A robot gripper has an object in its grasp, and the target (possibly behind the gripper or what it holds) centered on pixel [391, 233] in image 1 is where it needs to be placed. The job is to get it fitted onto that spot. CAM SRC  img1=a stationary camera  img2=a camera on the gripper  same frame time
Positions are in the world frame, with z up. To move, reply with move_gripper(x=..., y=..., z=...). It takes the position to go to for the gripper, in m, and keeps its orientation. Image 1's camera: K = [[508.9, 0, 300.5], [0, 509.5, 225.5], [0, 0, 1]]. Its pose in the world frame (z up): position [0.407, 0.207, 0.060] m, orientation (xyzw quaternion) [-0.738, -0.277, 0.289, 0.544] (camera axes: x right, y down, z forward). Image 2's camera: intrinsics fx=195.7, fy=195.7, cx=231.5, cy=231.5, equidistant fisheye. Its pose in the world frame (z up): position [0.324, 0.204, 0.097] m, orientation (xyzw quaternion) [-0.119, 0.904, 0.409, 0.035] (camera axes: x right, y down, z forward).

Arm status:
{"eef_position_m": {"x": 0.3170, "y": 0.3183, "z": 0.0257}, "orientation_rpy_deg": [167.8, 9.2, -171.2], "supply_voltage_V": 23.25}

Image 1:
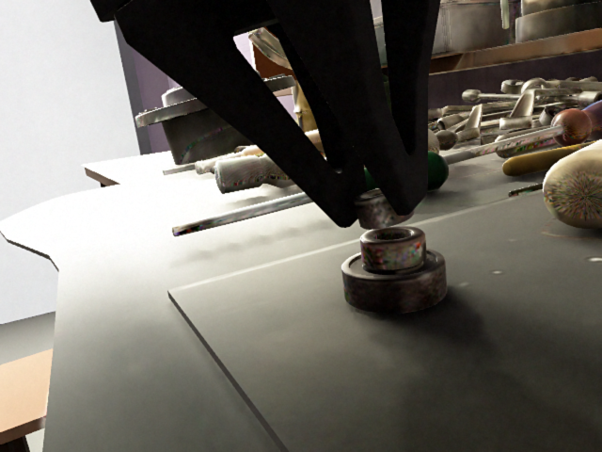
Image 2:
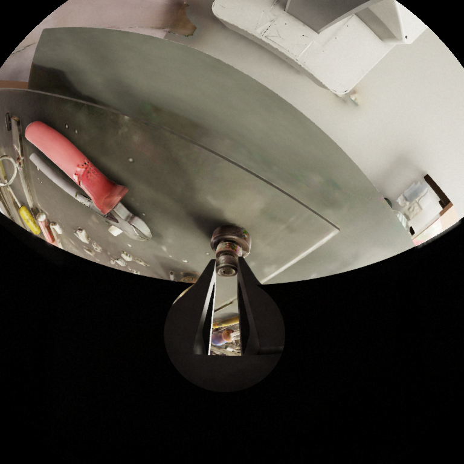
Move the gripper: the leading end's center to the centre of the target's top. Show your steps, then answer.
Now at {"x": 0.3170, "y": 0.3183, "z": 0.0257}
Move by {"x": -0.0004, "y": 0.0019, "z": -0.0042}
x: 0.3170 - 0.0004 = 0.3166
y: 0.3183 + 0.0019 = 0.3202
z: 0.0257 - 0.0042 = 0.0215
=> move_gripper(x=0.3166, y=0.3202, z=0.0215)
